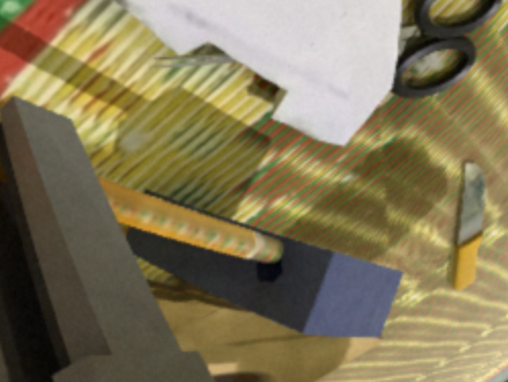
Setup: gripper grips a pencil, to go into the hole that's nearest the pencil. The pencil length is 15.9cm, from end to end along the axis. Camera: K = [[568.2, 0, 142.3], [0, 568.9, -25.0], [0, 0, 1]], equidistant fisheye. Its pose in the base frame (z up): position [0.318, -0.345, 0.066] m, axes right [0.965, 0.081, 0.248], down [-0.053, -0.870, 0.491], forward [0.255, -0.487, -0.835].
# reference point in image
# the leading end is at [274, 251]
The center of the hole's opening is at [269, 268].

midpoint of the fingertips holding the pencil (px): [8, 147]
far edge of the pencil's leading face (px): [264, 248]
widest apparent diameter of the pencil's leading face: 25 px
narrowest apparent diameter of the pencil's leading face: 21 px
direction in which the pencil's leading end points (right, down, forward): [0.70, 0.49, 0.52]
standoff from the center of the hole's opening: 3 mm
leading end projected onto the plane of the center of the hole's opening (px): [279, 253]
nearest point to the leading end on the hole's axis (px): [263, 266]
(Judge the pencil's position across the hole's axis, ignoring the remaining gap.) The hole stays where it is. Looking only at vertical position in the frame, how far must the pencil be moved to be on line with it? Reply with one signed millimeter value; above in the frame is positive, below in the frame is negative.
-5 mm
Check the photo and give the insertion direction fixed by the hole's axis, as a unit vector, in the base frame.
[0.78, -0.63, 0.00]
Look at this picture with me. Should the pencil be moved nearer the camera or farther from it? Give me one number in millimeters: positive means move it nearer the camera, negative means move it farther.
-2 mm
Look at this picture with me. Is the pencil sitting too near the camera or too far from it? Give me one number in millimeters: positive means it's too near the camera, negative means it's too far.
+2 mm
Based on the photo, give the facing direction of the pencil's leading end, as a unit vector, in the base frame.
[0.78, -0.62, -0.01]
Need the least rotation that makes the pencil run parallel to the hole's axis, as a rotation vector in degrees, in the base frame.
[-1, -1, 0]
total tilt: 1°
